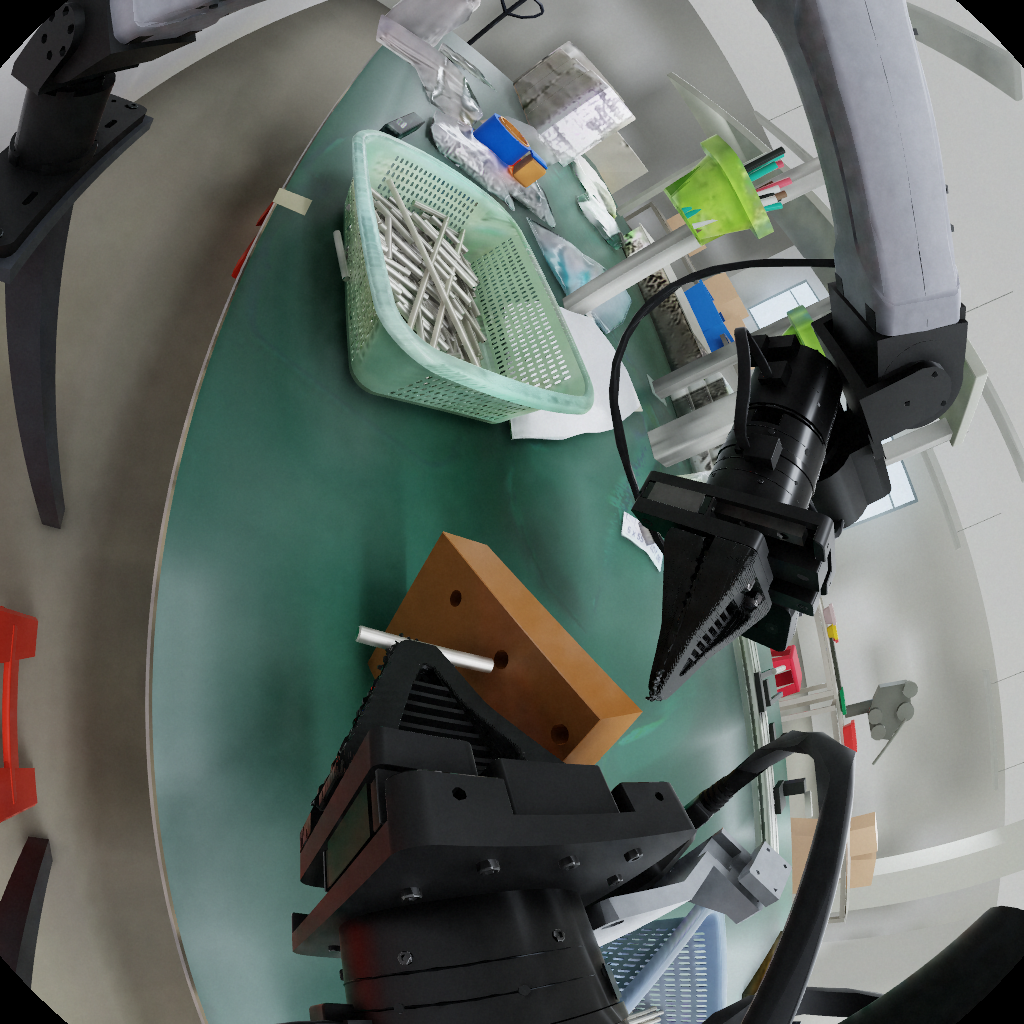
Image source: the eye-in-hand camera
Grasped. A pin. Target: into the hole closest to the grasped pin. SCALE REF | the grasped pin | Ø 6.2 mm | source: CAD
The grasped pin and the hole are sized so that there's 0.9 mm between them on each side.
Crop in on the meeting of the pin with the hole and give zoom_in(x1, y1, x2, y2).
zoom_in(420, 620, 520, 720)
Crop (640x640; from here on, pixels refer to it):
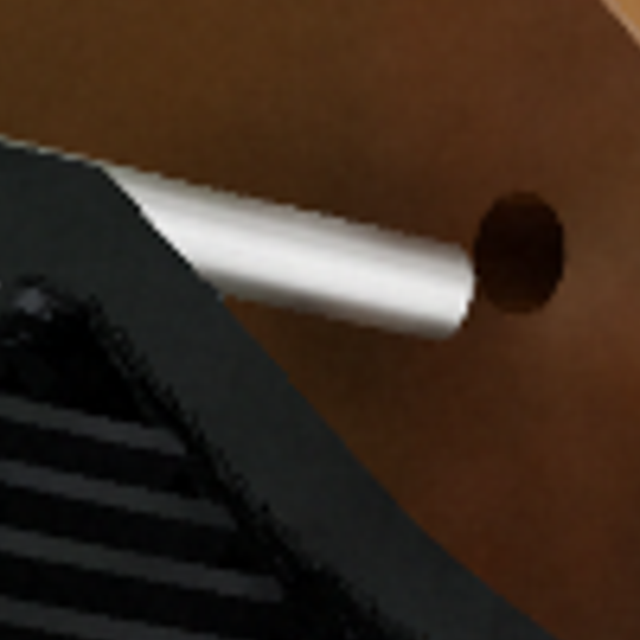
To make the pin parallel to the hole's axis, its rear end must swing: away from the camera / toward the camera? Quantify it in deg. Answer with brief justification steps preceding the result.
Leading end at [454, 294]
10 mm back along its center line: [312, 263]
If it were straight, that would be at [336, 288]
The difference has a component of 31.5 px away from the camera
At about 11.29 px/mm, that's 31.5 / 11.29 = 2.8 mm
Its rear end leans asin(2.8 / 10) = 16° that way, so its leading end points toward the camera
Answer: 16 degrees toward
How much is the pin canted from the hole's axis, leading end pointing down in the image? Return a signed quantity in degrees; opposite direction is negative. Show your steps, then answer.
Leading end at [454, 294]
10 mm back along its center line: [312, 263]
If it were straight, that would be at [336, 288]
The difference has a component of 22.7 px up in the image
At about 16.36 px/mm, that's 22.7 / 16.36 = 1.4 mm
Its rear end leans asin(1.4 / 10) = 8° that way, so its leading end points down in the image
Answer: 8
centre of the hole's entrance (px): [519, 253]
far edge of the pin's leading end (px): [430, 294]
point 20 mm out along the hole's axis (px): [280, 237]
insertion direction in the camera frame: [0.67, 0.27, 0.69]
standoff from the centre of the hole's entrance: 3.7 mm
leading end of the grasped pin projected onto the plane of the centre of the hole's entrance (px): [495, 296]
